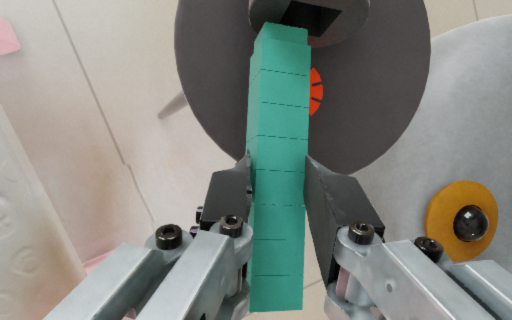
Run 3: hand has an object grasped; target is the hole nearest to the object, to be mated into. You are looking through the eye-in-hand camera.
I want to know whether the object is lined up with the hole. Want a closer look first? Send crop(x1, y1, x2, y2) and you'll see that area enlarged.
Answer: crop(150, 0, 400, 250)
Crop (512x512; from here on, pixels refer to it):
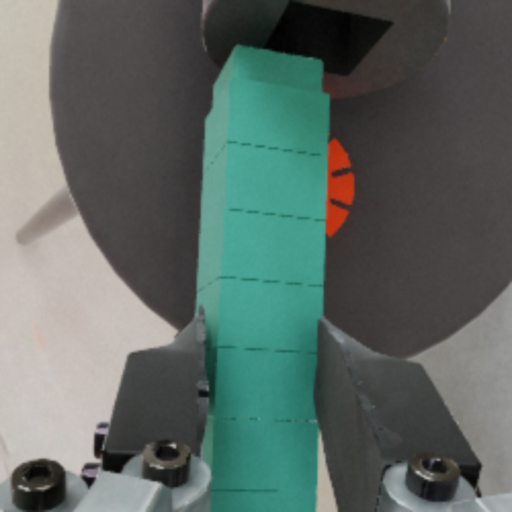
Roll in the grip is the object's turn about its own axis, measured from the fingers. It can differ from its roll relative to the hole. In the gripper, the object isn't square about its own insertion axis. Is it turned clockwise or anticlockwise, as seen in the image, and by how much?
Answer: clockwise, 13°
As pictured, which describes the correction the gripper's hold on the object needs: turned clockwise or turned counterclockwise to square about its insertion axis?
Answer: It needs to be turned counterclockwise.
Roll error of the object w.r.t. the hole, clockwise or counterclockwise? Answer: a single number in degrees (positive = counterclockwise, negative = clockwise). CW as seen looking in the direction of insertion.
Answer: -2
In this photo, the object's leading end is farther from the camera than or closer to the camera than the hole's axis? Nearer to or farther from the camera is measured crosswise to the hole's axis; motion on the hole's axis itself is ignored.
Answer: farther
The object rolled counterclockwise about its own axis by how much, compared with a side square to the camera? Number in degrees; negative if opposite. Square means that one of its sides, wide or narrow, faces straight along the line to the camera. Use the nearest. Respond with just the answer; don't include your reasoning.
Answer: -18
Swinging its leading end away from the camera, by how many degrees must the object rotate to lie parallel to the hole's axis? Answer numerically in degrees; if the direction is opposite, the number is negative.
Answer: 2
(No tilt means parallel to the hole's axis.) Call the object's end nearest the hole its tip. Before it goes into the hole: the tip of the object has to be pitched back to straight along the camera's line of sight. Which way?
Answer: Away from the lens
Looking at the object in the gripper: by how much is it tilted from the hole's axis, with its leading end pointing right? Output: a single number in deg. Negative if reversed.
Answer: 0
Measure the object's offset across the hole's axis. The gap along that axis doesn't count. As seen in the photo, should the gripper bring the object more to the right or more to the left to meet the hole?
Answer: It should bring it more to the right.
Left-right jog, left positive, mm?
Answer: -11 mm
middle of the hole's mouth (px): [321, 42]
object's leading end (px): [265, 73]
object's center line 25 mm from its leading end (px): [260, 187]
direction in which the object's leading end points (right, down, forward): [0.05, -0.99, 0.10]
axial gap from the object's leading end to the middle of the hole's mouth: 5 mm
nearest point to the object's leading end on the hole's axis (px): [320, 64]
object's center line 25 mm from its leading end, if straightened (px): [259, 186]
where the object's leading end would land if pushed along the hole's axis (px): [266, 51]
